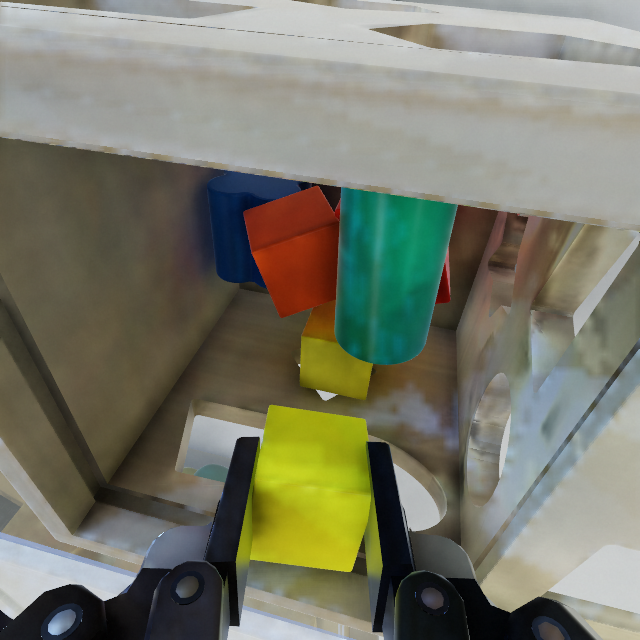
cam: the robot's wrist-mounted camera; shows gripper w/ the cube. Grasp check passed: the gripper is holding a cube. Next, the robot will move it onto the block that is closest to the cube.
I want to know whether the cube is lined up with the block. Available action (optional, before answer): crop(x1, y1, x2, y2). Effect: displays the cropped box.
crop(240, 240, 570, 570)
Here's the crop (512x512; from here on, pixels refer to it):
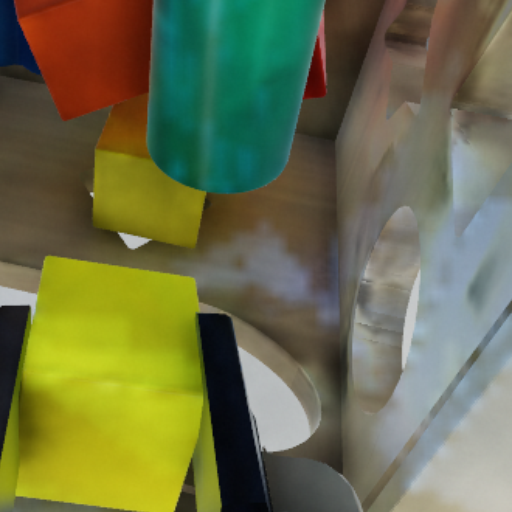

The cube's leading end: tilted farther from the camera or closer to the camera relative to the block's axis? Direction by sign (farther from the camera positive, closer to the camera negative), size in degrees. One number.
16

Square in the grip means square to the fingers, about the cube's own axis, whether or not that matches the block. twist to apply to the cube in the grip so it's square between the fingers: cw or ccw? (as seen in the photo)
ccw

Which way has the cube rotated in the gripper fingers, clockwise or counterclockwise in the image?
Clockwise

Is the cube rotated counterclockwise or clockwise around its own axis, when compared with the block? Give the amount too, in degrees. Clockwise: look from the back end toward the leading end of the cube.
clockwise, 5°

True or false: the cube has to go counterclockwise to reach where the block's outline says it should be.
True.

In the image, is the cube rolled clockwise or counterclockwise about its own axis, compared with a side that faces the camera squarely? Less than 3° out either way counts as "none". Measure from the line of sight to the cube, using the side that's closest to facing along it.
clockwise

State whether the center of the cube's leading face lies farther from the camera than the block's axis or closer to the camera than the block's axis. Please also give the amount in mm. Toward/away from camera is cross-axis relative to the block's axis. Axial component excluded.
closer, 5.2 mm

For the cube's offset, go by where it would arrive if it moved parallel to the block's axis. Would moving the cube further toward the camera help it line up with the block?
No

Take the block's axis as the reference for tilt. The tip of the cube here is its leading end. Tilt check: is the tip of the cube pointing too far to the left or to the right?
left

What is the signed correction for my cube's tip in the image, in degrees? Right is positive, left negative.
9°

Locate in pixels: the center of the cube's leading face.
(108, 322)

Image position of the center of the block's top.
(146, 201)

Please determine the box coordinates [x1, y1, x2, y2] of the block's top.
[90, 148, 210, 250]

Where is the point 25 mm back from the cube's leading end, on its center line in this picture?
(103, 425)

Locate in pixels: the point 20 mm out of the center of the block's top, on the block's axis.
(129, 261)

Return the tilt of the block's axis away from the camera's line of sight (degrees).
47°

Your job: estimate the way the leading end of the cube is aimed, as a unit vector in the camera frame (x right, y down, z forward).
[0.01, -0.43, 0.90]

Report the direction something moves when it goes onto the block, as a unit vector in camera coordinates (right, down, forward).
[0.23, -0.61, 0.76]

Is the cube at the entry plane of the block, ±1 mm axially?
no

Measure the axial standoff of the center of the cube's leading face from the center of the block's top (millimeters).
40.4 mm

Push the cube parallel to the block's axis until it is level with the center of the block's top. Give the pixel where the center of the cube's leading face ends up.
(147, 187)
